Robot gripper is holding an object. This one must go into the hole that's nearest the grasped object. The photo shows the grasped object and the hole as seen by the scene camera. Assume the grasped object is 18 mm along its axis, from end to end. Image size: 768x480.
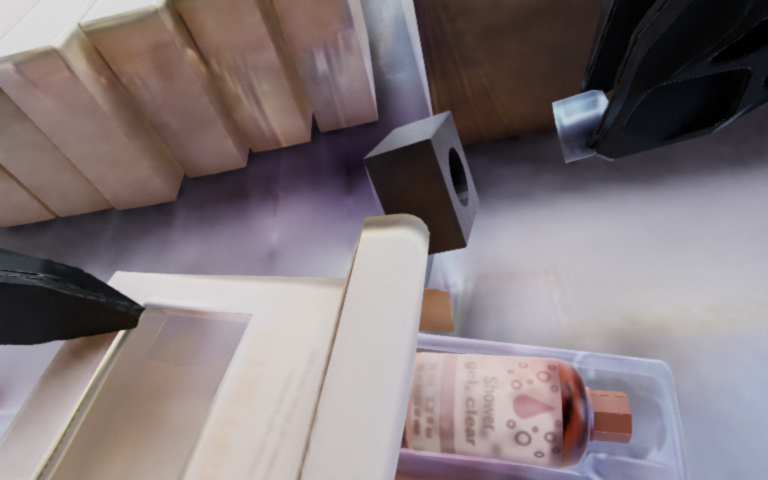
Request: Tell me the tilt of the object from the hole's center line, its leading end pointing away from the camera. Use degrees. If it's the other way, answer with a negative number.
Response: 1
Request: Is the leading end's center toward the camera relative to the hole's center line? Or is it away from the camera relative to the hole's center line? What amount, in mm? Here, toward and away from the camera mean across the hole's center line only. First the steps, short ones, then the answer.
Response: Leading end at [558, 133], hole at [459, 177]
Gap along the axis ≈ 30.5 mm
Pushed straight in, it lands at [454, 162]
Its miss has a component of 0.5 px toward the camera
Scale that way ≈ 0.77 px/mm
Offset = 0.5 / 0.77 = 0.6 mm
Answer: toward, 0.6 mm
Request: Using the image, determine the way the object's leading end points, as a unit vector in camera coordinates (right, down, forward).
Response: [-0.88, 0.20, 0.43]
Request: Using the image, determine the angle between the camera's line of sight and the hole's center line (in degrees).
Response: 77°
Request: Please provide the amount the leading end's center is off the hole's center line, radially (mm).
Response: 4.7 mm
